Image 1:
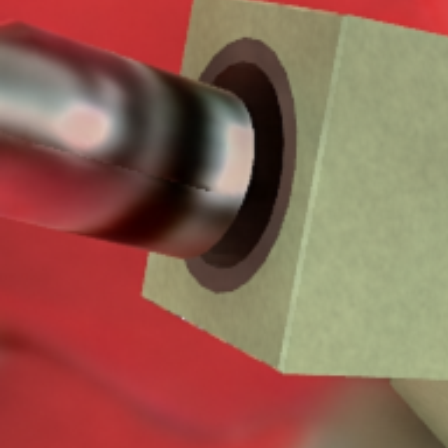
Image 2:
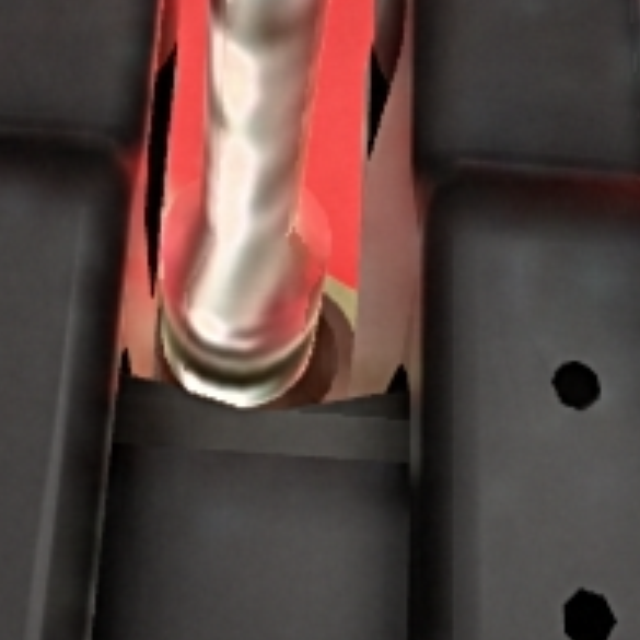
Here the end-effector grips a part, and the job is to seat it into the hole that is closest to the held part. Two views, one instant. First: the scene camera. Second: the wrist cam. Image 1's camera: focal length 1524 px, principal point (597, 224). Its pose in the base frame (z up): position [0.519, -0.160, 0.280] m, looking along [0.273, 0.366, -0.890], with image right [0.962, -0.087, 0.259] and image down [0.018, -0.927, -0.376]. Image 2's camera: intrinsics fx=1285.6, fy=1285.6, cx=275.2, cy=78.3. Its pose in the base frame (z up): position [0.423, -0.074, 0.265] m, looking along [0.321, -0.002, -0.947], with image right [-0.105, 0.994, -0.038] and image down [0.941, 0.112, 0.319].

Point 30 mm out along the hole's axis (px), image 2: (244, 231)
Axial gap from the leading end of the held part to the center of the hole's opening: 4 mm
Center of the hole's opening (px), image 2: (248, 354)
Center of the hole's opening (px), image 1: (230, 165)
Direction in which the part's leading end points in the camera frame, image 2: [-0.06, 0.61, 0.79]
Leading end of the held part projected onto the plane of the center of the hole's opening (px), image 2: (238, 351)

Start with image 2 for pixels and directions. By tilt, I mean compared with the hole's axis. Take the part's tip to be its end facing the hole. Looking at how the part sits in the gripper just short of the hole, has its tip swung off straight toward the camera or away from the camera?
Its tip has swung 8.4° away from the camera.

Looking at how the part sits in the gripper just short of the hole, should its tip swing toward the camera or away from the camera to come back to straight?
Its tip should swing 8.4° toward the camera.
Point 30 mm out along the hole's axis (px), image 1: (4, 134)
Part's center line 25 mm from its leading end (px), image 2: (245, 253)
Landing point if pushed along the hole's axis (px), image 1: (229, 177)
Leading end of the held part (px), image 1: (201, 173)

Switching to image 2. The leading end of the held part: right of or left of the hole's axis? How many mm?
Left, 2 mm

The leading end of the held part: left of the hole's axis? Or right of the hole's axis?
Left

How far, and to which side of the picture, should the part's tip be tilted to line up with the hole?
3.6° to the right

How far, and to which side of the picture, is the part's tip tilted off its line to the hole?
3.6° to the left
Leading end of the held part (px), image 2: (237, 336)

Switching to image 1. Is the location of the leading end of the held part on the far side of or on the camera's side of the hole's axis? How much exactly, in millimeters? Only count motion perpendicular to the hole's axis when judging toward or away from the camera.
0 mm

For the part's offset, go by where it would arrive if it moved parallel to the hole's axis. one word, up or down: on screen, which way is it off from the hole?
down

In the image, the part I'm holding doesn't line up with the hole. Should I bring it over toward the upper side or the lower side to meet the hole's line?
upper
